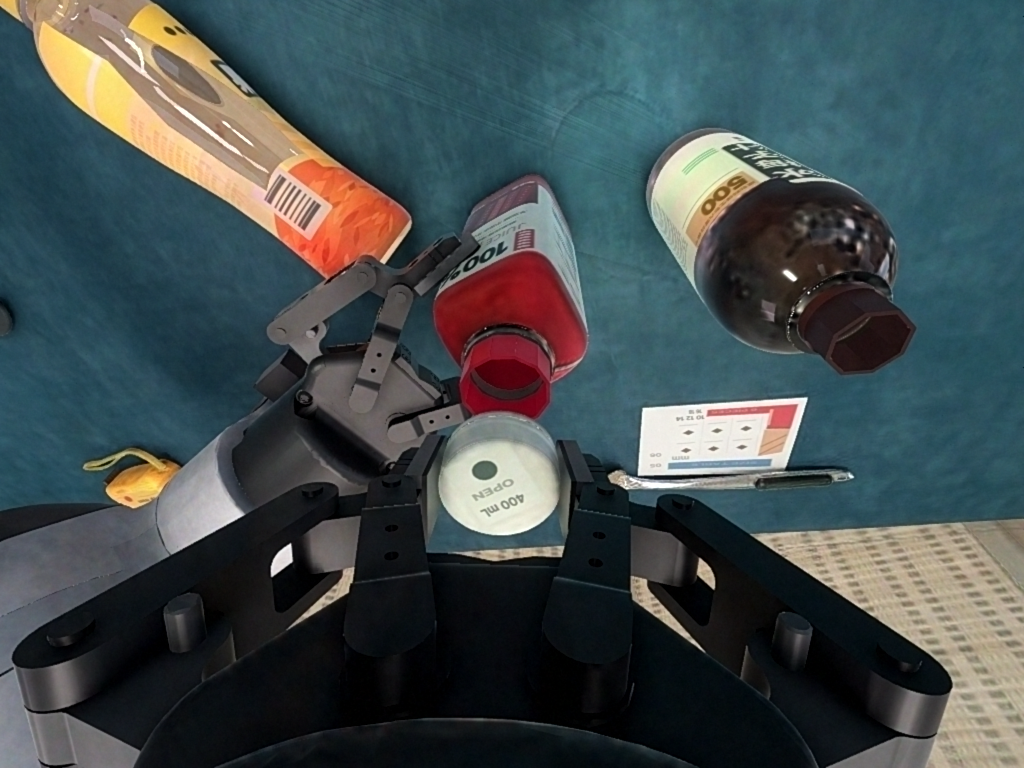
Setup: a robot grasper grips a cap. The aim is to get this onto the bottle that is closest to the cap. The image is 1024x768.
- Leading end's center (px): (500, 458)
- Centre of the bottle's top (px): (505, 393)
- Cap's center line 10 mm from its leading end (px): (500, 476)
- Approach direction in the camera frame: [0.05, -0.61, 0.79]
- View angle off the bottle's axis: 39 deg
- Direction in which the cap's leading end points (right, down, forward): [0.01, -0.44, 0.90]
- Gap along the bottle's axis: 20 mm
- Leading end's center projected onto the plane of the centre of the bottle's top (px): (504, 421)
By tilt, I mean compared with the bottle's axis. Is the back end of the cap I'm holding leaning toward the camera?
Yes.
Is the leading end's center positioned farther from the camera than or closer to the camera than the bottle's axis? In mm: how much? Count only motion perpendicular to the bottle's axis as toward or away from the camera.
15 mm farther
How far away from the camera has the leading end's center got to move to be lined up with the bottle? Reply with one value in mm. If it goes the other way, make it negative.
-15
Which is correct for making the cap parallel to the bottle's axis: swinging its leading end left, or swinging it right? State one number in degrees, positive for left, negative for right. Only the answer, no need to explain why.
-1
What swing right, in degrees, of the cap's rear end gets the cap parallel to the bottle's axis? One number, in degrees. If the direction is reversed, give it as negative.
-1
